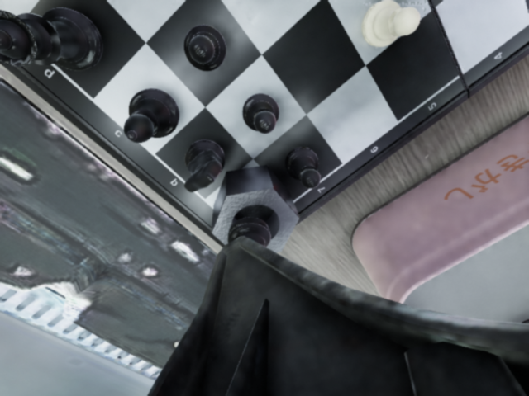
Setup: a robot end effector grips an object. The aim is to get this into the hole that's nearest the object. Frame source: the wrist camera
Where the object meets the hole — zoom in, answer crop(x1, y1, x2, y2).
crop(200, 160, 330, 290)
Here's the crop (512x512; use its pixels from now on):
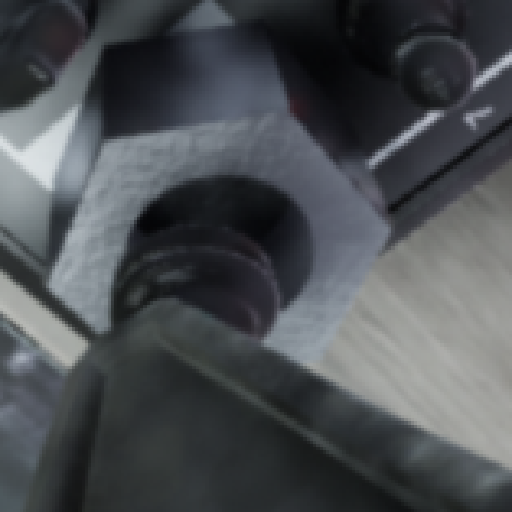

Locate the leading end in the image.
(191, 279)

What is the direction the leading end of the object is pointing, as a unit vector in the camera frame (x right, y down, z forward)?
[-0.12, -0.64, 0.76]

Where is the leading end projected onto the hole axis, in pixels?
(222, 275)

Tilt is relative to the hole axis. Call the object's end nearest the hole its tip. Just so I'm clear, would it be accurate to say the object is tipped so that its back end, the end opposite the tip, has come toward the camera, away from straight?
No

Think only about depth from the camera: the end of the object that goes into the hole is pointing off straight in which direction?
Toward the camera
